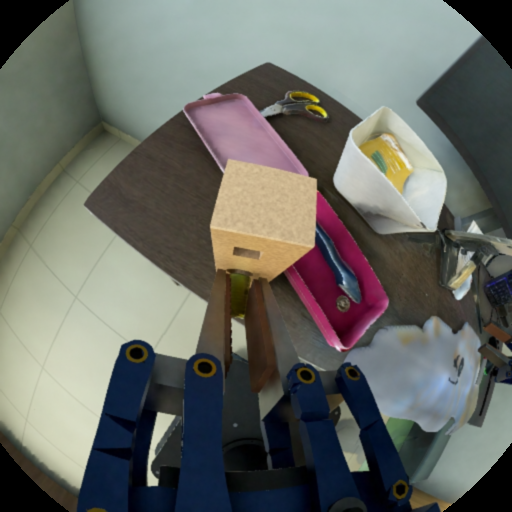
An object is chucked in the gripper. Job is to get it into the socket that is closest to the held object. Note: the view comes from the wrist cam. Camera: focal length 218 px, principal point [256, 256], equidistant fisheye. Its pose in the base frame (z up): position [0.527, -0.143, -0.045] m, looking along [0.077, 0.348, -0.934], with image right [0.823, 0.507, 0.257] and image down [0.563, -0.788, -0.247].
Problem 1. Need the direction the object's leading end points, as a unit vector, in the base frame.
[-0.39, 0.92, -0.01]
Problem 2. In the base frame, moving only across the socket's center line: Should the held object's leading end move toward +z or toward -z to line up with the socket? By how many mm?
1.9 mm +z
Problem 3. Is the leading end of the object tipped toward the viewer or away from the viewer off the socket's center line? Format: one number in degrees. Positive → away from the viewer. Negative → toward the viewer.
1
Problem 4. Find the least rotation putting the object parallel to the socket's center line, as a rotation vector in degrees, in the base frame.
[1, 0, 0]
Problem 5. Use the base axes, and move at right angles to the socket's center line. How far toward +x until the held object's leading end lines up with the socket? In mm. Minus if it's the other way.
-0.4
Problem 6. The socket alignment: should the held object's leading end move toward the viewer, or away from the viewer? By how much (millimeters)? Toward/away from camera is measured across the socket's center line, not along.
Hard to tell from this view: somewhere between 4.0 mm toward and 7.0 mm away. I'd look again from closer, or from another side.
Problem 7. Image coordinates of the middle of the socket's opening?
[240, 272]
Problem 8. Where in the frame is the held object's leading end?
[239, 275]
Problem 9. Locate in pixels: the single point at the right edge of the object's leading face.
[251, 277]
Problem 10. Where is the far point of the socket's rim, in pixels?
[239, 275]
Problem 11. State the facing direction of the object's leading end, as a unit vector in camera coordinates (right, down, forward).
[0.14, -0.94, 0.30]
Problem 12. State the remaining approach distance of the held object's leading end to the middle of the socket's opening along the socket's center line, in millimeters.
1.3 mm
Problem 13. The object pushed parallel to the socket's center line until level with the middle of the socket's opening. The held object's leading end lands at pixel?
[240, 273]
